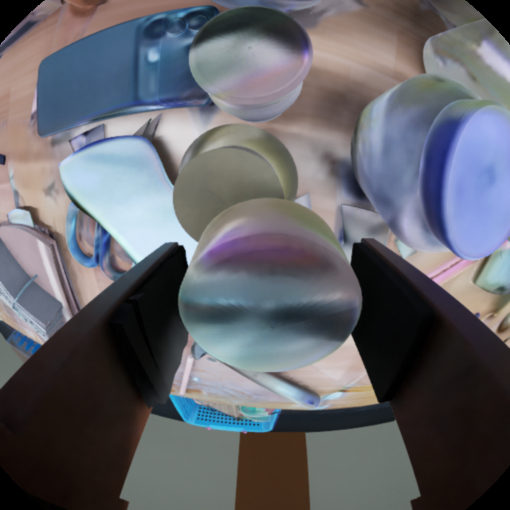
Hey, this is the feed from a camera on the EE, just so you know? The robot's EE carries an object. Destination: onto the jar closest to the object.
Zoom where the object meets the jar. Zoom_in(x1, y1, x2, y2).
zoom_in(120, 90, 390, 360)
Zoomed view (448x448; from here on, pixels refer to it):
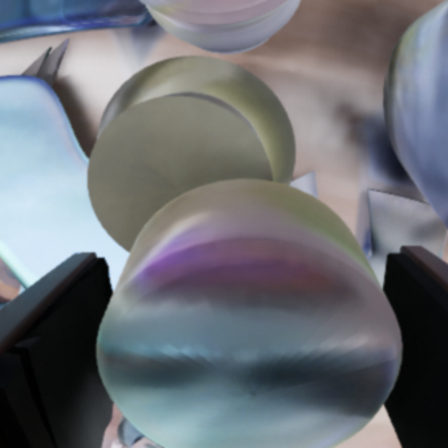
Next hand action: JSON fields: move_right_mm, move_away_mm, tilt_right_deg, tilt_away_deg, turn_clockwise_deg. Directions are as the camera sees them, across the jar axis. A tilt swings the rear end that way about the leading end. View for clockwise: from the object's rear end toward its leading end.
{"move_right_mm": -16.6, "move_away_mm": -16.0, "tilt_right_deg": 0, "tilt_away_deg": -2, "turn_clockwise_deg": 0}
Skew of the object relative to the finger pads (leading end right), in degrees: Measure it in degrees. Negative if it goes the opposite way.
-0.3
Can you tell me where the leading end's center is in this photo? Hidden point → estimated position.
(247, 302)
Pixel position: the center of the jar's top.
(177, 188)
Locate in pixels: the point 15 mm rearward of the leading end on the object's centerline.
(249, 358)
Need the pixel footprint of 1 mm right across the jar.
4.9
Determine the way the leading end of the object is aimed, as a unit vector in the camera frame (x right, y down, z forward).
[0.03, -0.53, 0.85]
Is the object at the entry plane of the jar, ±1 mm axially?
no
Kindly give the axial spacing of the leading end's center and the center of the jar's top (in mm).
13.5
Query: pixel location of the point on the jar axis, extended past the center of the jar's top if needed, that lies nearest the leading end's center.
(166, 212)
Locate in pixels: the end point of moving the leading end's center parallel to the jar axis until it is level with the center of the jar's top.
(246, 268)
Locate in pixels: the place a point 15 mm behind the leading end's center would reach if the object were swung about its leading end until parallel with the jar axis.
(249, 356)
